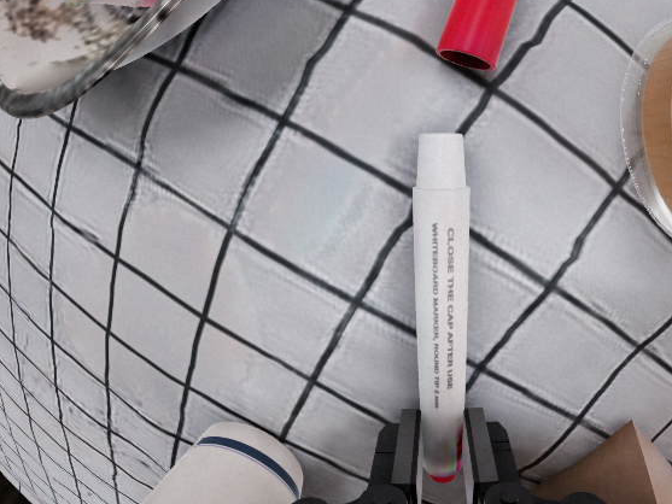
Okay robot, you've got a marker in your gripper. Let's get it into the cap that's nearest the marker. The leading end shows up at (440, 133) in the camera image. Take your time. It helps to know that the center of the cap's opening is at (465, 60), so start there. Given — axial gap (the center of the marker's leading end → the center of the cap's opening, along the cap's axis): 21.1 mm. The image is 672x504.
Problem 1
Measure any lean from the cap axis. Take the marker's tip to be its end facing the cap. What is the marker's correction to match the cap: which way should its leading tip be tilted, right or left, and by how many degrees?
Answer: Right, 17 degrees
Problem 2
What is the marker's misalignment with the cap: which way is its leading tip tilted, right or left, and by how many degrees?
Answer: Left, 17 degrees
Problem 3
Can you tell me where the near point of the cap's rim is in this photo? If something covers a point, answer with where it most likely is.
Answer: (467, 53)
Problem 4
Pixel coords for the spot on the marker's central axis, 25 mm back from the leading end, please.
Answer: (441, 227)
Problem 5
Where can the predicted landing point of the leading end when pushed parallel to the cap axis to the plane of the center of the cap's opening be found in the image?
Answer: (464, 59)
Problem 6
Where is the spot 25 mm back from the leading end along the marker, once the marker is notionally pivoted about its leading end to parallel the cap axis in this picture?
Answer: (414, 223)
